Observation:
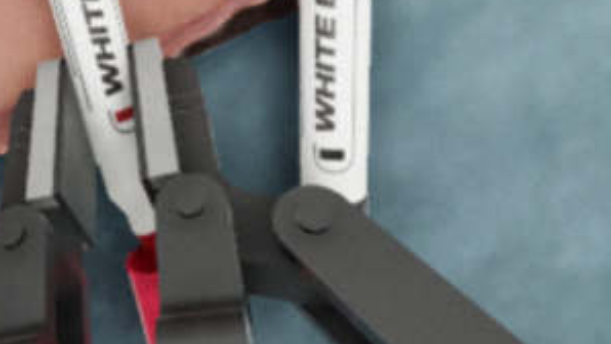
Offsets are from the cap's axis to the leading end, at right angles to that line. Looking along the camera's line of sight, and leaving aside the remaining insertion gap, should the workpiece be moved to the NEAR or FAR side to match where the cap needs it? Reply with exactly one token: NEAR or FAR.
NEAR
